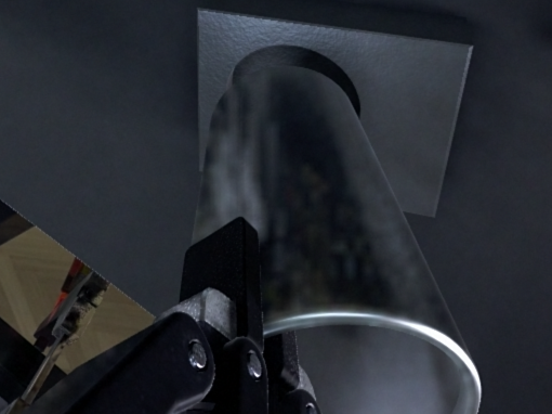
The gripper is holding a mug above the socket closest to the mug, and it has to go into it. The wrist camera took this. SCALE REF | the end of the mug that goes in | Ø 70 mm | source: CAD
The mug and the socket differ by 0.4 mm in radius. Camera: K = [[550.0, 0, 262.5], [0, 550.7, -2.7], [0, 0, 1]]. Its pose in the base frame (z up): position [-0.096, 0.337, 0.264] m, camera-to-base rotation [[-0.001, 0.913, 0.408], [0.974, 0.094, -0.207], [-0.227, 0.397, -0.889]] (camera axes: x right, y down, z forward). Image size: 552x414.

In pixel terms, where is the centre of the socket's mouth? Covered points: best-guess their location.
(291, 105)
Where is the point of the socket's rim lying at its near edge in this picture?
(309, 49)
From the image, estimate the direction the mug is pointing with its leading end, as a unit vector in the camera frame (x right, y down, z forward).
[-0.06, -0.42, 0.91]
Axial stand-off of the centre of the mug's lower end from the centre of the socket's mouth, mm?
23.8 mm
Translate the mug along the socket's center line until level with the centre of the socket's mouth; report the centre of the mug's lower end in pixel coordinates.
(291, 97)
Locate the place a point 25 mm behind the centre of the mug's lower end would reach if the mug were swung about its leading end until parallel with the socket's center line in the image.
(270, 160)
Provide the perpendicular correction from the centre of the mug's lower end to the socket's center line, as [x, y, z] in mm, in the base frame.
[5.0, 0.0, 0.0]
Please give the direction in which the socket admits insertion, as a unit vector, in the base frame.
[0.00, 0.00, -1.00]
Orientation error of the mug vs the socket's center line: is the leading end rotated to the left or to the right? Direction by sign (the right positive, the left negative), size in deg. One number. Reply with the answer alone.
-16
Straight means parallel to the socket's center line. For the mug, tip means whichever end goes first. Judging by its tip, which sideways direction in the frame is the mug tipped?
Left
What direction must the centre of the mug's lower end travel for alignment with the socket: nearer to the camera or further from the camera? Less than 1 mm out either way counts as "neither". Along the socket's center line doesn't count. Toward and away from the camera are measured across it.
Further
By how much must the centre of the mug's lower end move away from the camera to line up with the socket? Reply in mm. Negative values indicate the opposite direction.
4.8
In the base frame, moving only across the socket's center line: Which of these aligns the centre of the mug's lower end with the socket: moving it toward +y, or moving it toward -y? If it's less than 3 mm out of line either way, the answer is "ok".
ok
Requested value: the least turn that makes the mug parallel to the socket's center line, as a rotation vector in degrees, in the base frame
[17, -1, 0]
